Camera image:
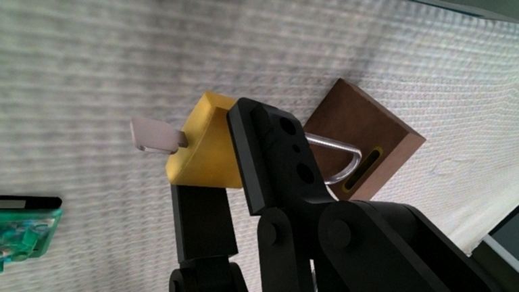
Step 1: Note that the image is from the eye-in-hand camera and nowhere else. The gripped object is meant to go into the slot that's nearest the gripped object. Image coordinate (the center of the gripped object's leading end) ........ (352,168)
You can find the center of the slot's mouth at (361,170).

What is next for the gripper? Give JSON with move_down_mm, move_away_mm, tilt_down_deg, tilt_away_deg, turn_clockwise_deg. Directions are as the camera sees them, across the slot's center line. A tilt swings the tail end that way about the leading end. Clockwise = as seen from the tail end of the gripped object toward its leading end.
{"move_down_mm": 0.1, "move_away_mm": 0.1, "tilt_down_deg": -1, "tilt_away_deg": 1, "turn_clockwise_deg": -3}
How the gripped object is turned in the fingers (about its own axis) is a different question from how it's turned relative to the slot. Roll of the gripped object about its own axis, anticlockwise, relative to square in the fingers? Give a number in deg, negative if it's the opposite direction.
15
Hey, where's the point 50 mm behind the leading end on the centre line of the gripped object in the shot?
(293,158)
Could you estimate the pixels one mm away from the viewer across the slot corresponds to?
1.5
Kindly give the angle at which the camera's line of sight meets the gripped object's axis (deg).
33°
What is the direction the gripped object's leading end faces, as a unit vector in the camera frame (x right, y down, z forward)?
[0.76, 0.15, 0.63]
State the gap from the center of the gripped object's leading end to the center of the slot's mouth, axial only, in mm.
9.1 mm
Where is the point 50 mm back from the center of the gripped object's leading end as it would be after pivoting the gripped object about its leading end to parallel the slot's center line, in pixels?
(292,157)
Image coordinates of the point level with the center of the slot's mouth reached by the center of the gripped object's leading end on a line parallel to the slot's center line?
(361,170)
